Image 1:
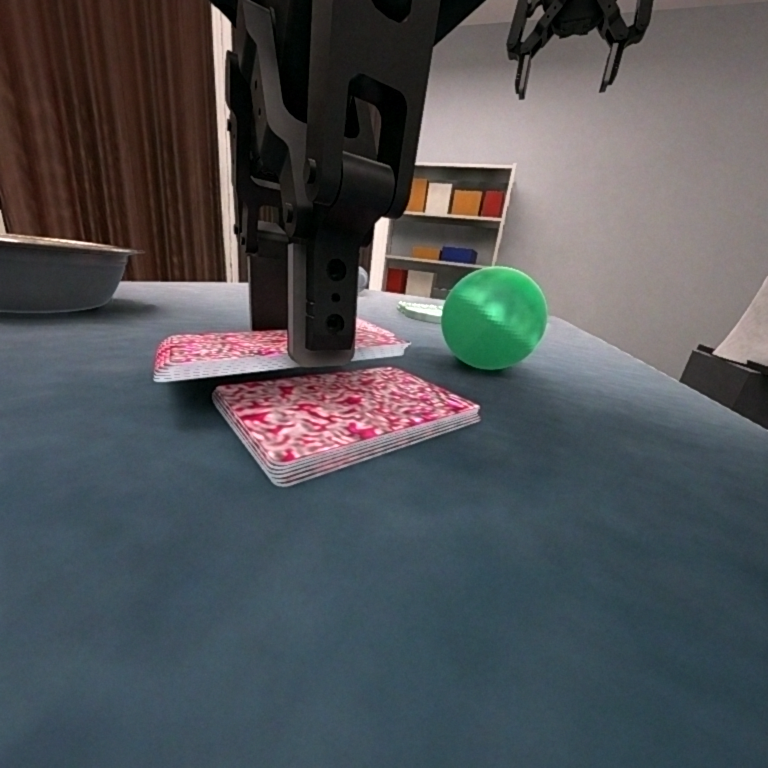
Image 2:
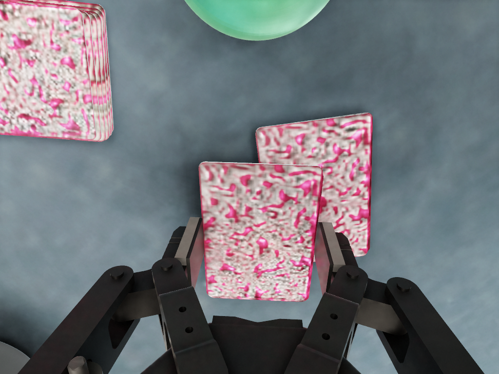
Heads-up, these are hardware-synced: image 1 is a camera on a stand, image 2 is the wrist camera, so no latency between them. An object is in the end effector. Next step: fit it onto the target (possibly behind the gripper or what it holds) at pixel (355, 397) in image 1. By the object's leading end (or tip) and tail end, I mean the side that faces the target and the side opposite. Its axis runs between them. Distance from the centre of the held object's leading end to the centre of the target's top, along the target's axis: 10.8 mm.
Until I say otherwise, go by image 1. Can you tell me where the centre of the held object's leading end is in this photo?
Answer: [281, 350]

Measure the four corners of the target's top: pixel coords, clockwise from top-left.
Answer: [211, 386], [392, 365], [485, 406], [273, 467]

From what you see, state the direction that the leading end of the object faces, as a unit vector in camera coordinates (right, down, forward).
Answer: [-0.02, 0.96, 0.29]

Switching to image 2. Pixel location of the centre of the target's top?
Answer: [316, 198]

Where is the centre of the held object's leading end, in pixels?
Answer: [260, 240]

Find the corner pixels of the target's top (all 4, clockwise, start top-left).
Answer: [254, 127], [373, 112], [368, 256], [271, 268]

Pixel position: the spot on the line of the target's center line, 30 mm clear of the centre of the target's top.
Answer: [330, 227]

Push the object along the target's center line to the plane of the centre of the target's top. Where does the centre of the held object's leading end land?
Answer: [259, 229]

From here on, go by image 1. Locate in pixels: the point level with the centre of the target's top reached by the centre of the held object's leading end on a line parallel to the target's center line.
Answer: [281, 375]

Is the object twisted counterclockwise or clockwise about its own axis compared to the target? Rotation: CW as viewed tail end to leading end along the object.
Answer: Clockwise

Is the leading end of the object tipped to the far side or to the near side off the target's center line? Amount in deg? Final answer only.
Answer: Near side, 3°

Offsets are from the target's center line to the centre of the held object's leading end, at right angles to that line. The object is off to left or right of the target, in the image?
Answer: Left

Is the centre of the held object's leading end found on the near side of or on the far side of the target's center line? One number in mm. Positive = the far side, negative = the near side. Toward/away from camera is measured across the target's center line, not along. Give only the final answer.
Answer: 21.6

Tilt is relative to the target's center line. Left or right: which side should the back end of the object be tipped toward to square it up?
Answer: Right

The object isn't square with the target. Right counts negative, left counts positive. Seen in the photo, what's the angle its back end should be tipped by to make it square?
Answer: -5°

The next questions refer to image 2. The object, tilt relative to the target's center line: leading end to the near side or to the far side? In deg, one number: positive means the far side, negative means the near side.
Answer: -2

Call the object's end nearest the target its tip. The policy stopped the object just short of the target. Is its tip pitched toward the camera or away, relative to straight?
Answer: Its tip is pitched toward the camera.
